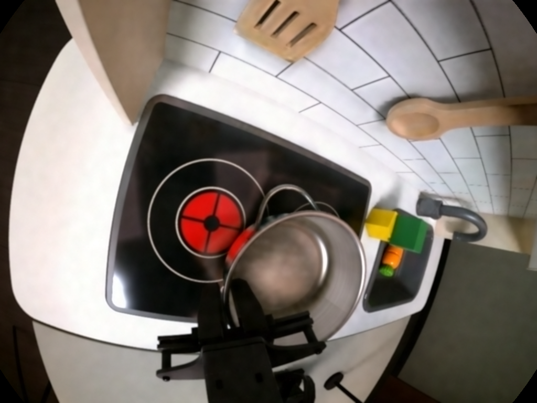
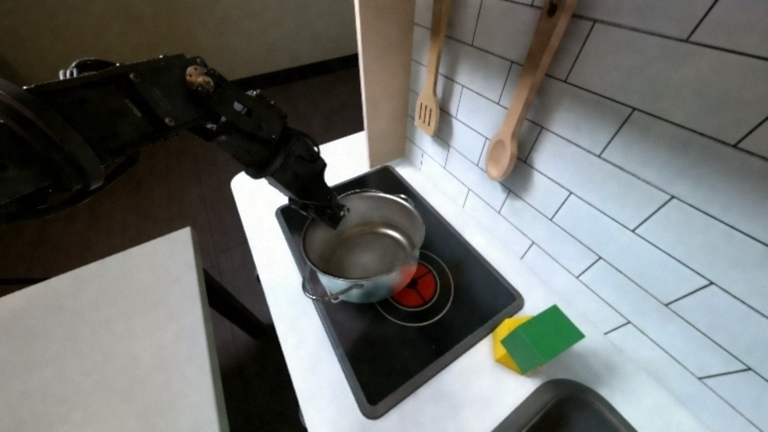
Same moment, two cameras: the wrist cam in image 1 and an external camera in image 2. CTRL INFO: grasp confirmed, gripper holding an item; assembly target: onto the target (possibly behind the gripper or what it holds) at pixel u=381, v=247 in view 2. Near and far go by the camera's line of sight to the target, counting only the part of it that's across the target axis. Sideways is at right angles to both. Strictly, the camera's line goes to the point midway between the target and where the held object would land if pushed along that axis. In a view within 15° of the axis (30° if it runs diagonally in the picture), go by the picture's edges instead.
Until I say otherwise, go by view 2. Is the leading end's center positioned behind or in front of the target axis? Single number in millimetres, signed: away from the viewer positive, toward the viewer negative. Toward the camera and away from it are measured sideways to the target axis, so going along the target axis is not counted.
-25.1

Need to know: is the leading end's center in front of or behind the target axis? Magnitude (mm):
25.1 mm in front

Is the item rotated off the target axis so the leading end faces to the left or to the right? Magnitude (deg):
2.9° right

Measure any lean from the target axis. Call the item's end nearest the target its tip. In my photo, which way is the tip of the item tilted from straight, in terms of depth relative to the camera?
Toward the camera

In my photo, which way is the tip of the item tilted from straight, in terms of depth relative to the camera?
Toward the camera
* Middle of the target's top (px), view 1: [267, 239]
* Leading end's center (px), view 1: [279, 270]
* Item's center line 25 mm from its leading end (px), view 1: [290, 279]
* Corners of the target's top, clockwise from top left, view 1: [156, 99], [370, 187], [334, 314], [112, 305]
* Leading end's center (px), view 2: [368, 261]
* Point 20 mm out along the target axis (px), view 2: [381, 237]
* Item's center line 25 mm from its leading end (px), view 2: [365, 246]
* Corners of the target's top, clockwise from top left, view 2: [278, 208], [387, 165], [519, 299], [370, 409]
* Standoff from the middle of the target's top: 11.4 mm
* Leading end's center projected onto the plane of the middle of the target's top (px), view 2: [369, 266]
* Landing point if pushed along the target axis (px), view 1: [274, 266]

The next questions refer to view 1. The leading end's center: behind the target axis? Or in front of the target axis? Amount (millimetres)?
23.1 mm behind

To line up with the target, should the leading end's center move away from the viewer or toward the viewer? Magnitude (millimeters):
23.1 mm toward
